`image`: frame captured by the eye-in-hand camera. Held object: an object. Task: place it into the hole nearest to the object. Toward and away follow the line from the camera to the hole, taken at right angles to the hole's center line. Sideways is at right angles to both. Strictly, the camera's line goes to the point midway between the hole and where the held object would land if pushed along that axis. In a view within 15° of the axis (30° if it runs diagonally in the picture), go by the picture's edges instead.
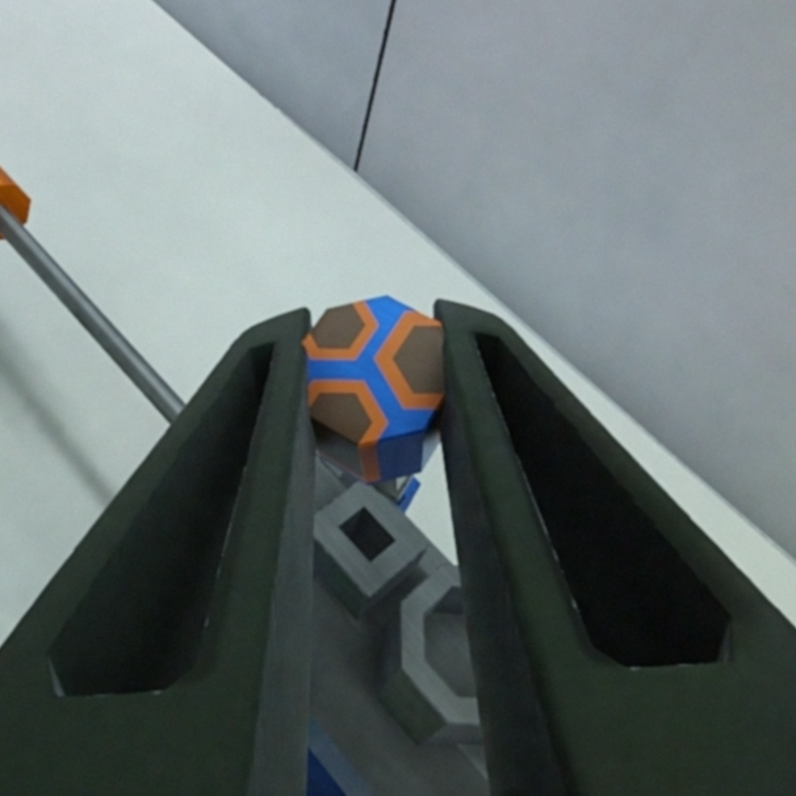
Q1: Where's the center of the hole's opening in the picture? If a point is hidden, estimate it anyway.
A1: (367, 533)
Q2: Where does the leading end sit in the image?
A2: (384, 474)
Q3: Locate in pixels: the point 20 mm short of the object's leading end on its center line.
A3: (380, 434)
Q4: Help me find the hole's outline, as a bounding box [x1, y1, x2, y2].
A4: [337, 505, 396, 563]
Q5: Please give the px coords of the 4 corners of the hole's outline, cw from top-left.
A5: (337, 526), (364, 505), (396, 540), (370, 563)
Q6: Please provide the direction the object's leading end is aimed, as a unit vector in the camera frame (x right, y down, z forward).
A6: [0.03, 0.39, 0.92]
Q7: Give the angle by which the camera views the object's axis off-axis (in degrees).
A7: 15
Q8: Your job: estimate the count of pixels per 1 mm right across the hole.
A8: 5.6
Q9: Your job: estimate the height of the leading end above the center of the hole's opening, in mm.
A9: 22
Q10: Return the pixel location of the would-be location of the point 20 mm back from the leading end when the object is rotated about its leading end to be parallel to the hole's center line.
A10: (417, 402)
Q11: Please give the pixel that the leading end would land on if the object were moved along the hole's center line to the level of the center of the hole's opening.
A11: (357, 534)
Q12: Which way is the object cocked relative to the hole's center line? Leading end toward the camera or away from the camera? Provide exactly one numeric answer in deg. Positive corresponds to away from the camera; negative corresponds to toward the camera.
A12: 19
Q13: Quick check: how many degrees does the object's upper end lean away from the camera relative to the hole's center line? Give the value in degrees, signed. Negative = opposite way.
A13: -19
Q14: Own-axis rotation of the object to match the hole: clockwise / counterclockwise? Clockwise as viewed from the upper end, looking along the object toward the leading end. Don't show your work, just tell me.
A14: Clockwise
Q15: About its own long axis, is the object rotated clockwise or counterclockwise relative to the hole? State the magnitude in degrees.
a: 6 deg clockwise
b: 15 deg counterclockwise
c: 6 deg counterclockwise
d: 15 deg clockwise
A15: b
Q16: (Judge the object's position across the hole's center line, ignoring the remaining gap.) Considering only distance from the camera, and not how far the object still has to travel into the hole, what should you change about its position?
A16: Move it farther from the camera
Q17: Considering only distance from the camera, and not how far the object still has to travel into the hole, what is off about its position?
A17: It is too close to the camera
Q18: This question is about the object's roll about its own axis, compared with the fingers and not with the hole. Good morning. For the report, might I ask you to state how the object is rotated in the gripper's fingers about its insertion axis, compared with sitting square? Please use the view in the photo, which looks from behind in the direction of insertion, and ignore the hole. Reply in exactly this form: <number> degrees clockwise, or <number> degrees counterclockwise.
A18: 35 degrees clockwise
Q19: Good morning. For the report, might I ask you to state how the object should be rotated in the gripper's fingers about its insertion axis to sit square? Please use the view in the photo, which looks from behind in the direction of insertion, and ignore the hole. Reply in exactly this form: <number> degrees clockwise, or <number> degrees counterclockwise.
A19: 35 degrees counterclockwise
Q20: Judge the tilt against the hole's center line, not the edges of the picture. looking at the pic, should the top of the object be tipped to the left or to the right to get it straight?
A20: right
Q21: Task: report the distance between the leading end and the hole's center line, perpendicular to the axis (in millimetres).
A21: 2
